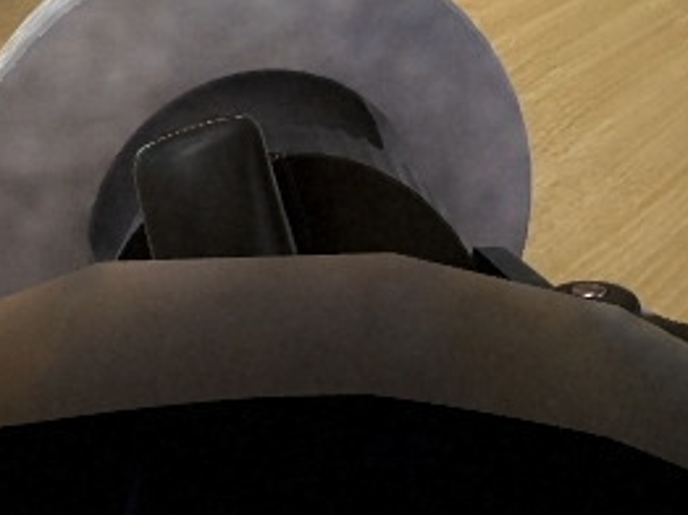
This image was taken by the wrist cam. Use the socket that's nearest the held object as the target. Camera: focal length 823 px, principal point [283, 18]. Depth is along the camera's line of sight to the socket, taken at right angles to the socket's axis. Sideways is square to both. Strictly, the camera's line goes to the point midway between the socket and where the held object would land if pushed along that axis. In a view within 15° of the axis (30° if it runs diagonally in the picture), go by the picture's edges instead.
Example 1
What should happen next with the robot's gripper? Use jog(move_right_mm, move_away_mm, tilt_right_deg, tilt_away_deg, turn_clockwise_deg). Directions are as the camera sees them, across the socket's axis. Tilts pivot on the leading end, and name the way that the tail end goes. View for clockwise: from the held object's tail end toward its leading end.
jog(0.3, -9.5, 10, 13, 0)

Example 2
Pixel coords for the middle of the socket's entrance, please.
[263, 235]

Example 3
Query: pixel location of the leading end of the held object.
[292, 297]

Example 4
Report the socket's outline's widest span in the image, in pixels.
346 px

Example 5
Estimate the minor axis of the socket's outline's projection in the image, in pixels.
304 px

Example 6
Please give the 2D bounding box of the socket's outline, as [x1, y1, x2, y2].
[87, 69, 420, 390]

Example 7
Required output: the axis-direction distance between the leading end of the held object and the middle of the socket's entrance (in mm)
10 mm

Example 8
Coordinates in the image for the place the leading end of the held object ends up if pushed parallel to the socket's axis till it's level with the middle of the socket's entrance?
[280, 272]

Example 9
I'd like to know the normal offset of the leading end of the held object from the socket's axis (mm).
9 mm
